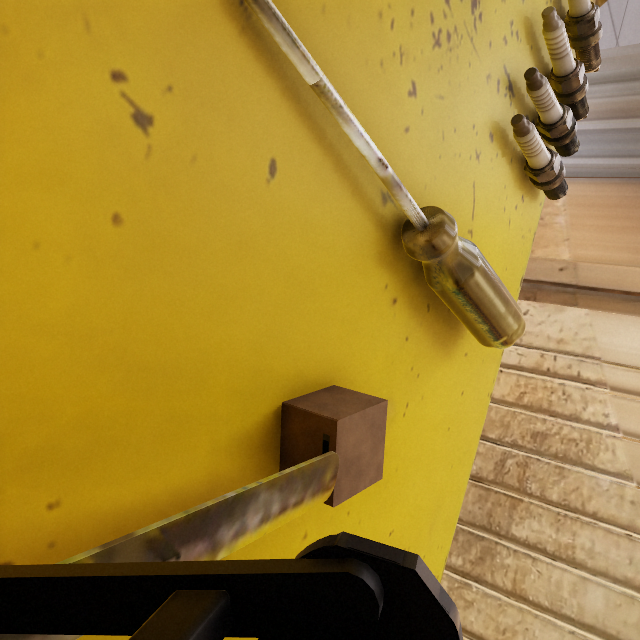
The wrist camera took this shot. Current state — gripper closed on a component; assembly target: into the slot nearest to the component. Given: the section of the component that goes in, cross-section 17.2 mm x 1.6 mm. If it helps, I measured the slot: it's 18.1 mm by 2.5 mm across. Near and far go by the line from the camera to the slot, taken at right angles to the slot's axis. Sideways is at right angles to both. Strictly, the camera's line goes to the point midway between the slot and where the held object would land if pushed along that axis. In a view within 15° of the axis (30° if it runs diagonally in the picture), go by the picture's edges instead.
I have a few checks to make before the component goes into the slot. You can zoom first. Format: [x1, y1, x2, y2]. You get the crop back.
[140, 400, 380, 640]
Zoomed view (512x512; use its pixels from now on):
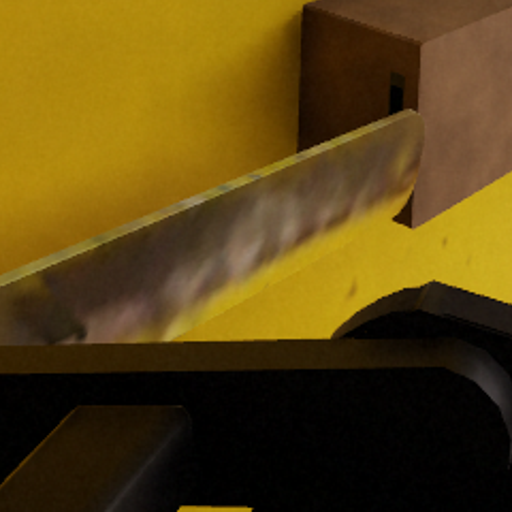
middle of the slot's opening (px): (394, 139)
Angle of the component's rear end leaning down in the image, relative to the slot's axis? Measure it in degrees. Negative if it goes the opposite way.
-1
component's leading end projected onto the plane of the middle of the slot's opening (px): (421, 152)
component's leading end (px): (417, 154)
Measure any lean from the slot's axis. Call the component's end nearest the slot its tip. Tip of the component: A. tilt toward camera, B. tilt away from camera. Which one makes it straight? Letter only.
A
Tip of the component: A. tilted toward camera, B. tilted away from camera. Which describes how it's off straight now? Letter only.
B
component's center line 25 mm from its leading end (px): (332, 194)
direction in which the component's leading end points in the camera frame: [0.50, 0.00, 0.86]
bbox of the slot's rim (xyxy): [385, 84, 402, 193]
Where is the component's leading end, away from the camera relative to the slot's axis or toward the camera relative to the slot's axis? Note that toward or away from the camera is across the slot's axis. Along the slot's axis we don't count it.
toward
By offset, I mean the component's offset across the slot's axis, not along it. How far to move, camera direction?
4 mm away from the camera.
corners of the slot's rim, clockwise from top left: (390, 84), (402, 88), (397, 193), (385, 188)
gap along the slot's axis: 1 mm
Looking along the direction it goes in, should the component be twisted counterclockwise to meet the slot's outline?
Yes.
